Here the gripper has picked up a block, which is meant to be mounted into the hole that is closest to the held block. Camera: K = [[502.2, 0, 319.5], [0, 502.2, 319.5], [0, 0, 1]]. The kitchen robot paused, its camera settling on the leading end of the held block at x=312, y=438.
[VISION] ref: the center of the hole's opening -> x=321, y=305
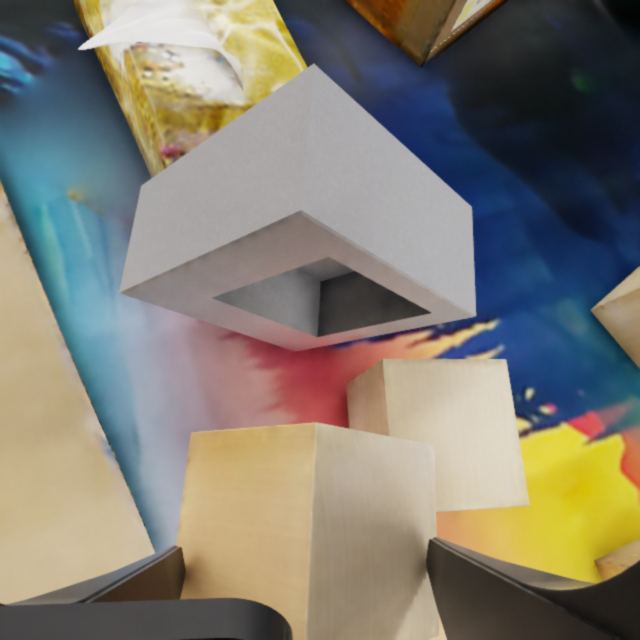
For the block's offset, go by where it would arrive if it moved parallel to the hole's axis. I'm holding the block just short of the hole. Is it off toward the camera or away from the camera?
It's off toward the camera.

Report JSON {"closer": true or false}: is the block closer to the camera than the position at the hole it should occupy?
{"closer": true}

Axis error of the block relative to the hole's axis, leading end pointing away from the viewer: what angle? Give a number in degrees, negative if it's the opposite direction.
0

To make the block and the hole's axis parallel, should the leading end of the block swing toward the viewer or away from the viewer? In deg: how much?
0°

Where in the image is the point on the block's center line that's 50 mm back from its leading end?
x=303, y=604

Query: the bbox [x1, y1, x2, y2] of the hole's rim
[210, 256, 432, 337]

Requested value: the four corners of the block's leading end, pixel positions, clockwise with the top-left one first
x=190, y=432, x=316, y=421, x=434, y=444, x=310, y=448

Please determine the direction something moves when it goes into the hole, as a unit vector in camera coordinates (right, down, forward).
[0.06, -0.94, 0.32]

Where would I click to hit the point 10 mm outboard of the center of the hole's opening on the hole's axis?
x=320, y=330

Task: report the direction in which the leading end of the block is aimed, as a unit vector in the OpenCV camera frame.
[0.05, -0.94, 0.33]

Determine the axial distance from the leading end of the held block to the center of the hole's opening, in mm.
50.7 mm

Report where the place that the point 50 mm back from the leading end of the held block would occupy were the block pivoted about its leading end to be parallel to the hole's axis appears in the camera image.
x=301, y=604

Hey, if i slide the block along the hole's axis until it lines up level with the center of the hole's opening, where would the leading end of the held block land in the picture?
x=321, y=299

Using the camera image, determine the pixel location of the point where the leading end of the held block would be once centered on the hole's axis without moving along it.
x=312, y=440
